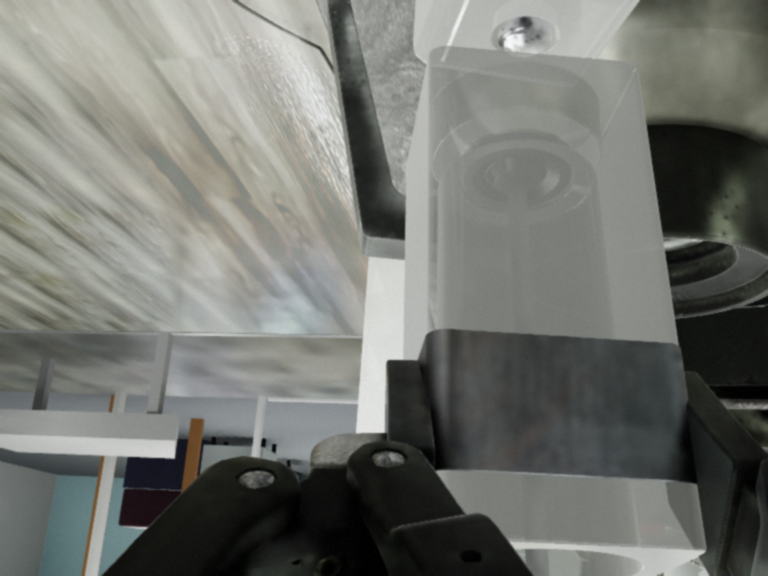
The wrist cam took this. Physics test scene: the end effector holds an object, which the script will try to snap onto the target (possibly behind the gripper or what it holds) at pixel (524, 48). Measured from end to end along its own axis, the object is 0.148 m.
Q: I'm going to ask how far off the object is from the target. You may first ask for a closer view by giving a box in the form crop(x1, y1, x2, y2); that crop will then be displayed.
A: crop(380, 0, 690, 310)
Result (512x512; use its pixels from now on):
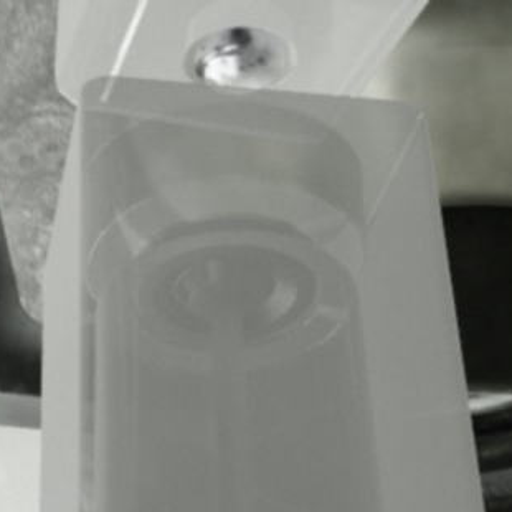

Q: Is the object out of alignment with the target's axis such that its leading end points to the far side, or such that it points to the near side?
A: far side

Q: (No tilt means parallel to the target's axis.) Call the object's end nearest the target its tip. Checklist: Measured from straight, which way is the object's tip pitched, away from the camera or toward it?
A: The tip is pitched 9° away from the camera.

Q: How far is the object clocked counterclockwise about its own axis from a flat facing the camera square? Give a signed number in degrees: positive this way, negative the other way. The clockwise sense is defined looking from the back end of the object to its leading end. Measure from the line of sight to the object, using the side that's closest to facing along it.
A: -15

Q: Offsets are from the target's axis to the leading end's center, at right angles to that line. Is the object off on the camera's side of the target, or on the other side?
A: the other side

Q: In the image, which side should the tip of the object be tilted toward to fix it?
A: Right

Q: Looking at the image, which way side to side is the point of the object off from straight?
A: Left

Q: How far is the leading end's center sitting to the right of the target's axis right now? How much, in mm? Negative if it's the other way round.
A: -2.6
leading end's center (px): (219, 197)
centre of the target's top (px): (238, 79)
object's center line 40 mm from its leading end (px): (232, 436)
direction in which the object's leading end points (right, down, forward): [0.03, -0.88, 0.47]
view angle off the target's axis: 55 degrees
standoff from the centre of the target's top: 15.5 mm
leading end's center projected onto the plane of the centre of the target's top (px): (220, 106)
